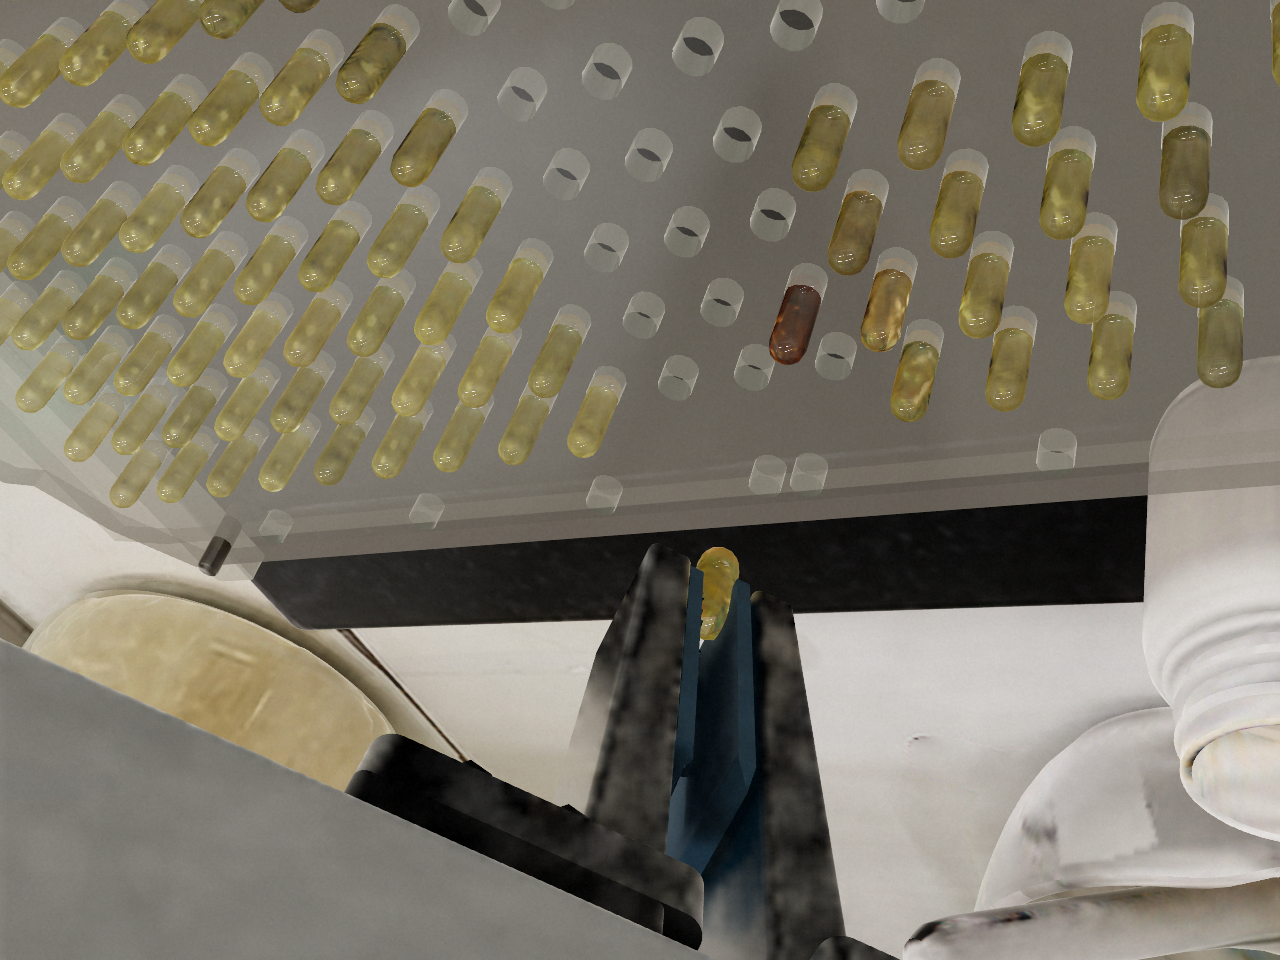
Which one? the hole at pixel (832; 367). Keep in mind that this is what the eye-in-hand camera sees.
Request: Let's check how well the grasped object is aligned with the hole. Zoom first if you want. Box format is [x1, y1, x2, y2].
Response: [440, 220, 1050, 830]
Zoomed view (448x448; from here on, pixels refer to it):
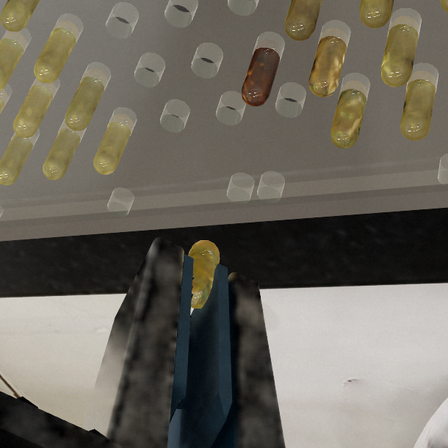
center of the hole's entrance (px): (288, 107)
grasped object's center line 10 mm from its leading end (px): (200, 273)
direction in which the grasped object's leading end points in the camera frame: [0.15, -0.45, 0.88]
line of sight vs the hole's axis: 44.9°
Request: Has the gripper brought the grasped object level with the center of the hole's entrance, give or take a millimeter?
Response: no
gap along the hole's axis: 49.4 mm
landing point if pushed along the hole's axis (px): (258, 82)
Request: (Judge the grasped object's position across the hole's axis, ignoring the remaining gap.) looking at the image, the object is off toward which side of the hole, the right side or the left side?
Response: the left side
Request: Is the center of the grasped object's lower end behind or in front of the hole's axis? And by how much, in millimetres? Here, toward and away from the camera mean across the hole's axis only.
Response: in front, 5.4 mm
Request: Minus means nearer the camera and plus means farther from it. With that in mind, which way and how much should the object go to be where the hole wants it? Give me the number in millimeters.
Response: +5.4 mm
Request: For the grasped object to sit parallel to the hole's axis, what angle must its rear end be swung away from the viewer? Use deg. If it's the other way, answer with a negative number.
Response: +23.2
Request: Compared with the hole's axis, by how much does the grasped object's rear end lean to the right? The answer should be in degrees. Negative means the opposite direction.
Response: +3.9
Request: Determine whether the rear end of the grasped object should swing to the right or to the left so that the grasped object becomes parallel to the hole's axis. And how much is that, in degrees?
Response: left, 3.9°
